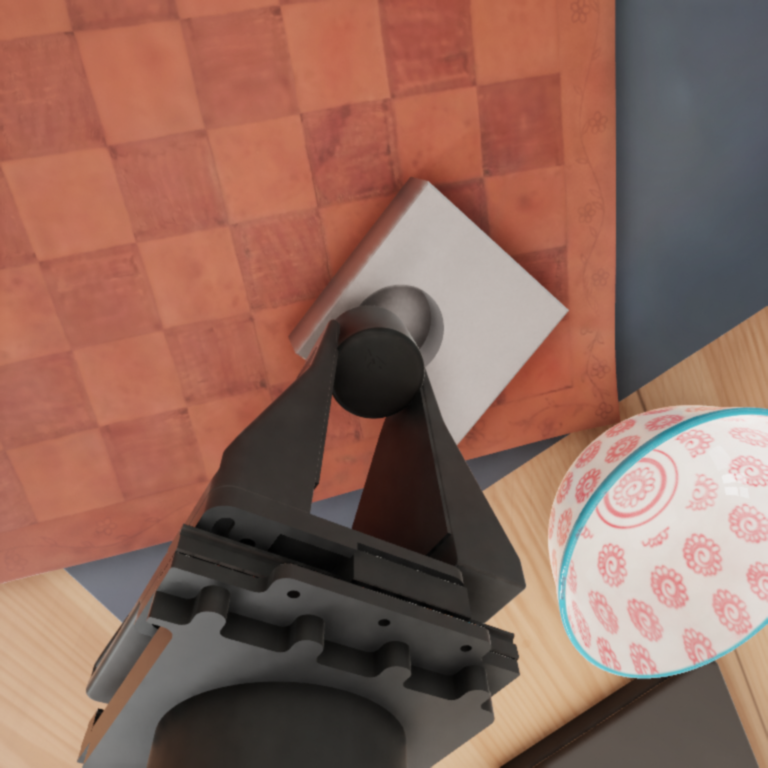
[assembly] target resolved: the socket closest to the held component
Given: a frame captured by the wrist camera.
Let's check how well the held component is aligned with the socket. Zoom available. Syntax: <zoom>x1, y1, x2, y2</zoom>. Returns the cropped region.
<zoom>210, 220, 480, 490</zoom>
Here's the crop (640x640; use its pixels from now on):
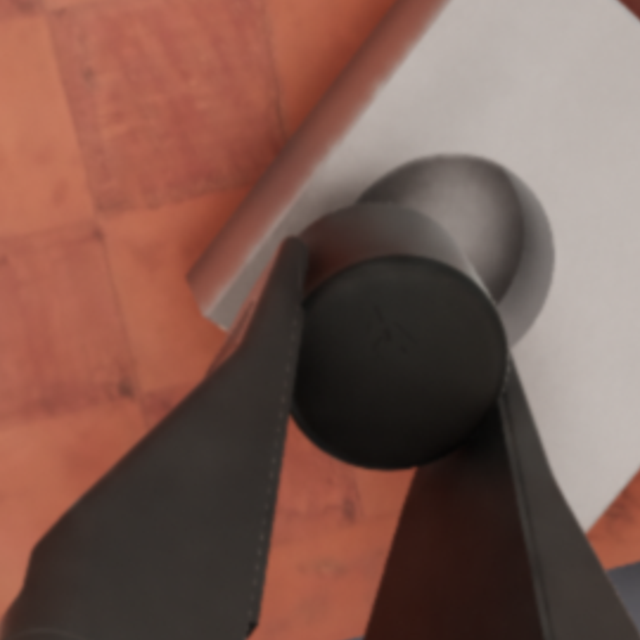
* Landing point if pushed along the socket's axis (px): [364, 292]
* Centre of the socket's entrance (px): [443, 269]
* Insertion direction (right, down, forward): [-0.27, -0.36, 0.89]
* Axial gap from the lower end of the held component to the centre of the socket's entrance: 4.5 mm
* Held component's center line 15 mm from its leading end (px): [386, 343]
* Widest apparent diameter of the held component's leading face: 209 px
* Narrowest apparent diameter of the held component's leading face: 193 px

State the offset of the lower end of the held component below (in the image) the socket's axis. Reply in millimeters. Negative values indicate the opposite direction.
2.4
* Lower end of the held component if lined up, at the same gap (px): [452, 278]

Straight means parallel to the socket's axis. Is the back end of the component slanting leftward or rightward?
It slants leftward.

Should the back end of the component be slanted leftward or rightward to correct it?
It should be slanted rightward.
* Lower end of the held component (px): [371, 302]
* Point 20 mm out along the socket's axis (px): [487, 314]
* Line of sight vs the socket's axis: 24.0 deg

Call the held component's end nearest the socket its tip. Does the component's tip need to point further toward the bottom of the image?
Yes
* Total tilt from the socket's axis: 6.9 deg
